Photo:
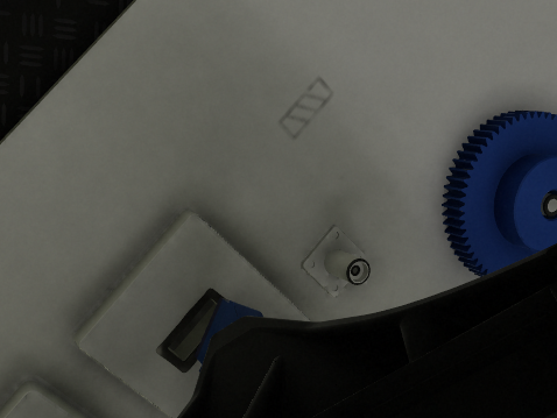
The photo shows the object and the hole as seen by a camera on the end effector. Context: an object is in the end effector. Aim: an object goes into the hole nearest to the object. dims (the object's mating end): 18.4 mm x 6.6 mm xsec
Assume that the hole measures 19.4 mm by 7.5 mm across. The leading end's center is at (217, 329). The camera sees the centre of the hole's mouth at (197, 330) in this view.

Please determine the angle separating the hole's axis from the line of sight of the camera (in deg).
26.0°

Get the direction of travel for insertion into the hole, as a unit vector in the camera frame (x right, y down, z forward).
[-0.41, -0.17, 0.90]

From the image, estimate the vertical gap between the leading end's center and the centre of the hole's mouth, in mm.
9.4 mm

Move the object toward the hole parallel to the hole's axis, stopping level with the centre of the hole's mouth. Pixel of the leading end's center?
(205, 320)

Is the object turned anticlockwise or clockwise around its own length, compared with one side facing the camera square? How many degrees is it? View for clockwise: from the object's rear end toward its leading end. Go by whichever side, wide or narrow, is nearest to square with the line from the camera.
Anticlockwise, 20.9°

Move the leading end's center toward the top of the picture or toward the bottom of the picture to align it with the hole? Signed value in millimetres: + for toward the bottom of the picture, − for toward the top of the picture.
2.7

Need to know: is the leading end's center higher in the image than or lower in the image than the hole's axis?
Higher

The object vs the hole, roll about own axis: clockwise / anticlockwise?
Anticlockwise

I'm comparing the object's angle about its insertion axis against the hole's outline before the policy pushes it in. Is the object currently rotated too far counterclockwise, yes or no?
Yes.
